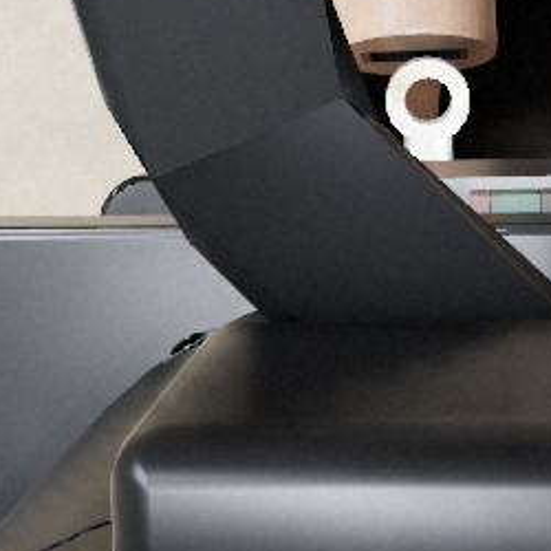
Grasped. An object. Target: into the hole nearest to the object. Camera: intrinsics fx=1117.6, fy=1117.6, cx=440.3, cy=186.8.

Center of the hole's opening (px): (414, 55)
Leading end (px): (427, 57)
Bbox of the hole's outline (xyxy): [368, 49, 460, 62]
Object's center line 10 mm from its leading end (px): (428, 124)
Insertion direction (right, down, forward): [-0.04, -0.99, 0.13]
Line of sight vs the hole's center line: 75°
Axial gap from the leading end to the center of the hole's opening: 1.7 mm
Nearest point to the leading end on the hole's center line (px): (415, 66)
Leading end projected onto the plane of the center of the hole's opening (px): (426, 46)

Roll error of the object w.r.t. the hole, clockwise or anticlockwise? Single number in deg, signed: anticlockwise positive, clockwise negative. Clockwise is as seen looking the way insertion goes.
-2

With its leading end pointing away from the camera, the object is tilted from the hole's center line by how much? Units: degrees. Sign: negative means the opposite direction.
-21

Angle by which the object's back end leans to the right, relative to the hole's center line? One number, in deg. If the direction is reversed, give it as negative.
-1

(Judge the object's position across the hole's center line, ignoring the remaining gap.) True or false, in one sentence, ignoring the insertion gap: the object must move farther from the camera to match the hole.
True, it must move farther from the camera.

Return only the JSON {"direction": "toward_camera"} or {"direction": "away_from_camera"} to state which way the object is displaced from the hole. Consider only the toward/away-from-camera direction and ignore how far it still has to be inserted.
{"direction": "toward_camera"}
